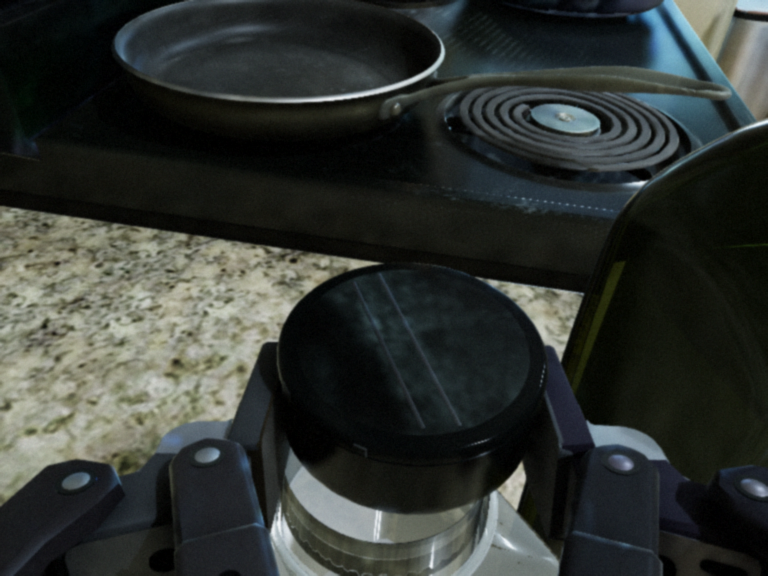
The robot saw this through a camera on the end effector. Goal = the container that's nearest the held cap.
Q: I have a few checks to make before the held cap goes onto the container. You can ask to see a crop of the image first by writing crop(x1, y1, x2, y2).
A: crop(110, 126, 560, 576)
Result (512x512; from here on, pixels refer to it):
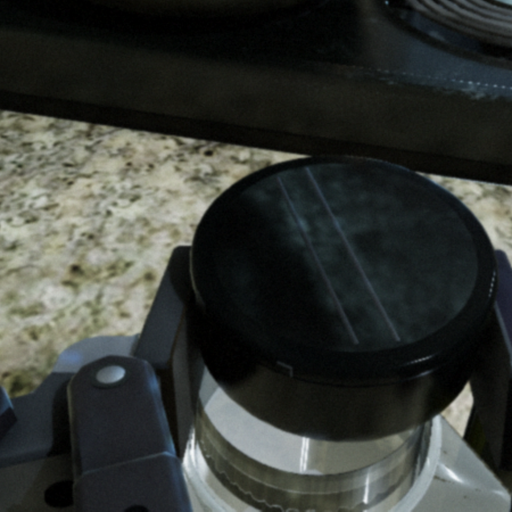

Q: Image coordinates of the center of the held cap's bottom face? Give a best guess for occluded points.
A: (337, 316)

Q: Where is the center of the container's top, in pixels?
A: (313, 365)

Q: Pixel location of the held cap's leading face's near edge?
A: (327, 443)

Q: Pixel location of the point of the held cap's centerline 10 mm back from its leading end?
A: (341, 281)

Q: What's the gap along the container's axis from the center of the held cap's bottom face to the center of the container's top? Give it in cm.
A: 0.9 cm

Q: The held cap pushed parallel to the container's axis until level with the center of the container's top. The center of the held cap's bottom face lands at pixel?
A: (334, 345)

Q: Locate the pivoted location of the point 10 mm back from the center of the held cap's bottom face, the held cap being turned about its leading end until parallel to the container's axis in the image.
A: (341, 280)

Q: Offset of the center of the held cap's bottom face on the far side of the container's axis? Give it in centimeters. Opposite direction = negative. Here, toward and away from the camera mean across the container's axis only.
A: +0.5

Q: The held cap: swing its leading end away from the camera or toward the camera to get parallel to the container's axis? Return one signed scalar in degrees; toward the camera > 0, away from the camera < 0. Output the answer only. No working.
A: +1

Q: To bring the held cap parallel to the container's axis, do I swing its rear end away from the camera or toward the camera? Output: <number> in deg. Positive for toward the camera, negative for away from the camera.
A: -1
